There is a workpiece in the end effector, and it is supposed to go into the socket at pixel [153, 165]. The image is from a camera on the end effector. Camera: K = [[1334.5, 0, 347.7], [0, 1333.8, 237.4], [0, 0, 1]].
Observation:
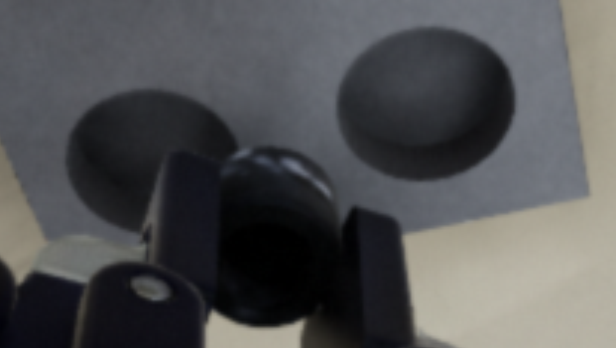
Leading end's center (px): [267, 212]
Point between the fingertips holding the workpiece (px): [265, 243]
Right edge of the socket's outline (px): [241, 175]
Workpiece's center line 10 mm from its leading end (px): [266, 244]
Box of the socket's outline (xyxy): [65, 90, 240, 235]
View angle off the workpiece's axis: 25°
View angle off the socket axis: 33°
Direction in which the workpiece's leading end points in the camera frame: [-0.03, -0.45, 0.89]
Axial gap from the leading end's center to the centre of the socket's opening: 0.013 m
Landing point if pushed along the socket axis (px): [270, 162]
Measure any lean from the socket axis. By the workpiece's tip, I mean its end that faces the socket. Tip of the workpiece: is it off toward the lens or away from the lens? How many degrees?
Away from the lens, 9°
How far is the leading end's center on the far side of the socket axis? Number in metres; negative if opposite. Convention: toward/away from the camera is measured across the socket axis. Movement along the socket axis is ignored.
-0.003
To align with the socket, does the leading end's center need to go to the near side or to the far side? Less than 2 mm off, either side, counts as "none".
Far side
